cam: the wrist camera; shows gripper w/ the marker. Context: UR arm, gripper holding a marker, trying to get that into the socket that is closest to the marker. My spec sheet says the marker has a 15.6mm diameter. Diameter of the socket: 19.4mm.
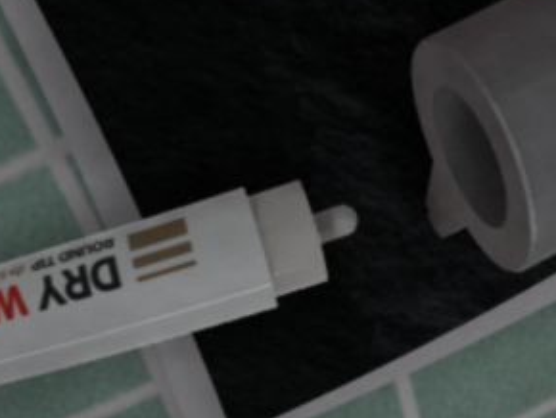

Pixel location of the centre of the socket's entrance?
[469, 157]
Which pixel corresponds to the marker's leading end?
[356, 215]
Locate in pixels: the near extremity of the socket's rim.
[491, 145]
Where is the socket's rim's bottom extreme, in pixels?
[498, 228]
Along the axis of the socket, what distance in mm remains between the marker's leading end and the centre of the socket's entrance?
17 mm
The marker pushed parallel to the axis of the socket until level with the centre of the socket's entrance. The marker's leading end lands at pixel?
[469, 159]
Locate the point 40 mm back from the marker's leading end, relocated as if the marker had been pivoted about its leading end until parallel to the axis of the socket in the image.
[74, 341]
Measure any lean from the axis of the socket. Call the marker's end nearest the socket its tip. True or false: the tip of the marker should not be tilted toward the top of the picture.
False
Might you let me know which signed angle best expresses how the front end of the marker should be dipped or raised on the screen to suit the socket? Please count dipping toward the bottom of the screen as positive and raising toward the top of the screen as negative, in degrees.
-6.8°
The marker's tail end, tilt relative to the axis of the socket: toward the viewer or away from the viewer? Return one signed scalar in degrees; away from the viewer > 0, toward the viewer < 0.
5.5
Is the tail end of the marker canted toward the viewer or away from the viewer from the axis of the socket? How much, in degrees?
away, 5.5 degrees
